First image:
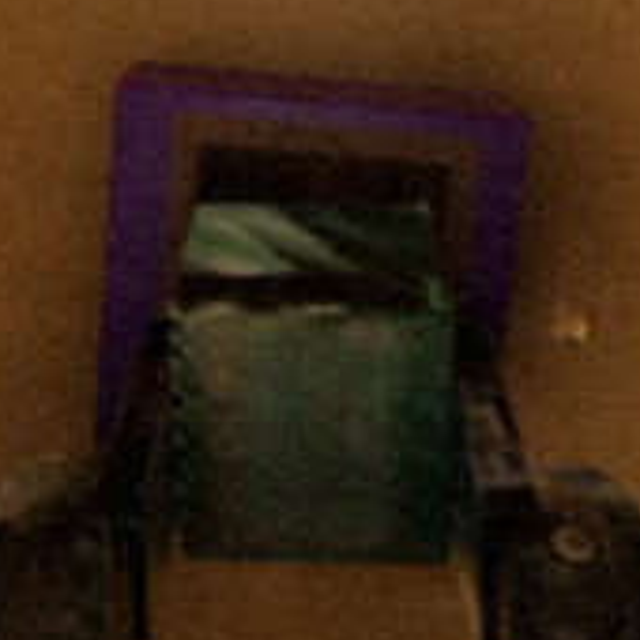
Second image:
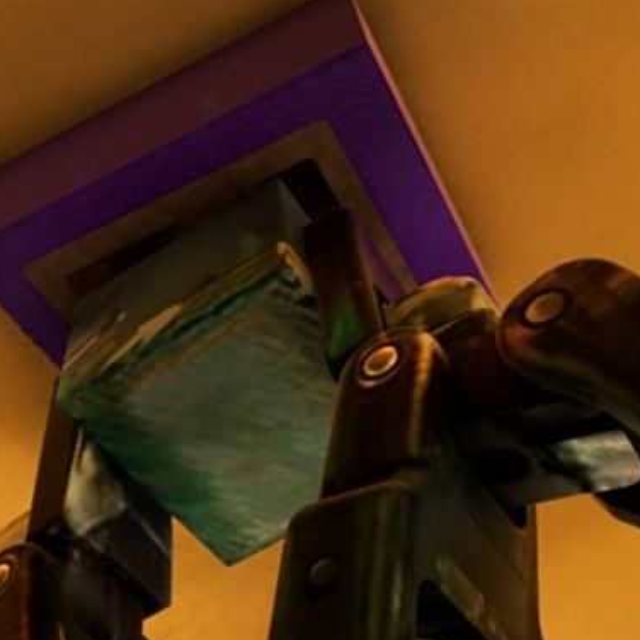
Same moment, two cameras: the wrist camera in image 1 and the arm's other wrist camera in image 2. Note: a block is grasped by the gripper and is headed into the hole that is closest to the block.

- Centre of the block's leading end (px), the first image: (315, 312)
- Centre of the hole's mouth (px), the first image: (314, 284)
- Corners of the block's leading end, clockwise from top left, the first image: (197, 202), (432, 202), (427, 417), (207, 414)
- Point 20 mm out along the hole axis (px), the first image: (317, 343)
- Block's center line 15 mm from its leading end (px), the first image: (315, 372)
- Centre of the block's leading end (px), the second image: (248, 328)
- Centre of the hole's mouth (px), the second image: (254, 317)
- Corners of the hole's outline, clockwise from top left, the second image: (61, 277), (310, 153), (425, 352), (209, 447)
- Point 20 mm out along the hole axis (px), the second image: (266, 400)
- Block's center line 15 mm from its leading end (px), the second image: (251, 382)
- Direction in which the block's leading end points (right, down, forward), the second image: [-0.09, -0.58, 0.81]
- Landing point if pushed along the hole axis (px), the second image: (245, 308)
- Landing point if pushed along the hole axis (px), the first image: (314, 298)

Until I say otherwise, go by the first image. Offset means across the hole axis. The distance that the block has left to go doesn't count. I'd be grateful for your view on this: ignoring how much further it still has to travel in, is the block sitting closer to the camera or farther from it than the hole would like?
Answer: farther

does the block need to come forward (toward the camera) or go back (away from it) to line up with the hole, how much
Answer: forward, 2.5 mm

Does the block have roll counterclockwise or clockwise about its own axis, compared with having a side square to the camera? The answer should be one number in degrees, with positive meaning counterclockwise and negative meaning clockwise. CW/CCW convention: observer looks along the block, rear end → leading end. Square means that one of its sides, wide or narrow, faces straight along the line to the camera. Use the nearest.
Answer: 1

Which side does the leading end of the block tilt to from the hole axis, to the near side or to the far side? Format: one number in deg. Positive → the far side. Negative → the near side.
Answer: -7

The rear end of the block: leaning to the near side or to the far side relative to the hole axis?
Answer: Far side

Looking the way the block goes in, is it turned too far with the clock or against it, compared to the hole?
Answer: Against it

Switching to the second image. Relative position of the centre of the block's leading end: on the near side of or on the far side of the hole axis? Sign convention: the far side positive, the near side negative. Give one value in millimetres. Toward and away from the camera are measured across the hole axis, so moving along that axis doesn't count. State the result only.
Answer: -2.2

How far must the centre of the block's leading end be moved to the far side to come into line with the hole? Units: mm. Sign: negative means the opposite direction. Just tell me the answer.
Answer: 2.2

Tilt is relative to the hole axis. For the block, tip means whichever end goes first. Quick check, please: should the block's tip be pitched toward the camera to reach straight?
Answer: Yes

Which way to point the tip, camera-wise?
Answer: Toward the camera.
